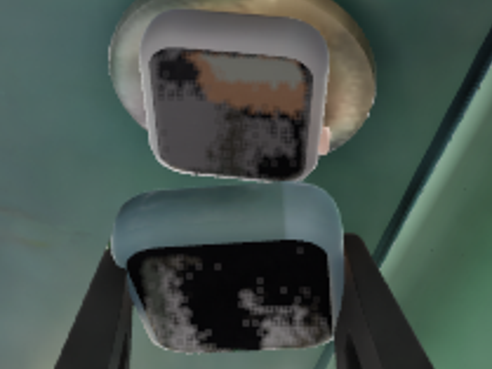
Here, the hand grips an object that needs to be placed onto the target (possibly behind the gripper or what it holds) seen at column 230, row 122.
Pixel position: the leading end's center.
(235, 253)
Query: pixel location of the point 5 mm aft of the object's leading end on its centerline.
(235, 280)
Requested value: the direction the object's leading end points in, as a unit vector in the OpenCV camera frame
[0.00, -0.66, 0.75]
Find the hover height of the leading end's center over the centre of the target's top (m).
0.0264
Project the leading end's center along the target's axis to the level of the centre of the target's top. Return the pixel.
(252, 136)
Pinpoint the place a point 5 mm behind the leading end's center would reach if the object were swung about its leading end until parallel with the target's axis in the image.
(232, 279)
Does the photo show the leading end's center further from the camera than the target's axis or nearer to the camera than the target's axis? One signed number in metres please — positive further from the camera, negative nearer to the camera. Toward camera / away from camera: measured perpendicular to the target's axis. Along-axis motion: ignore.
+0.0032
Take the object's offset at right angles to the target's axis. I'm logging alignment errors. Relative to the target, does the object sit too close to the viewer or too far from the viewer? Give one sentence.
It sits too far from the viewer.
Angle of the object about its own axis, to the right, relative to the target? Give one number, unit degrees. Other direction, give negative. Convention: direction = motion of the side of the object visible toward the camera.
-6
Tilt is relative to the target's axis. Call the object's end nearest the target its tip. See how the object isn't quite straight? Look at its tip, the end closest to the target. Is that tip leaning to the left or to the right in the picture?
Left
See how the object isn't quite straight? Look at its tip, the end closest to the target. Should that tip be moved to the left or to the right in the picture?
Right
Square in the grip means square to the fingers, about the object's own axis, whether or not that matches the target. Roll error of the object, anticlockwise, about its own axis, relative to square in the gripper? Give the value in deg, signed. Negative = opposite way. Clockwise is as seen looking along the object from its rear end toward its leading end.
+10
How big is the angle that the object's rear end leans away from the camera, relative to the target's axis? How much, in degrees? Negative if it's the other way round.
+1
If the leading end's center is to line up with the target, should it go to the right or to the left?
left
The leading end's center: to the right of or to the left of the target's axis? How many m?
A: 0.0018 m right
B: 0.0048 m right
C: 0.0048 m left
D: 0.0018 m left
B
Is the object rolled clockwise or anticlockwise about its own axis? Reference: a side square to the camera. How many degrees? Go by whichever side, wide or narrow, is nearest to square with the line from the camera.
7° anticlockwise
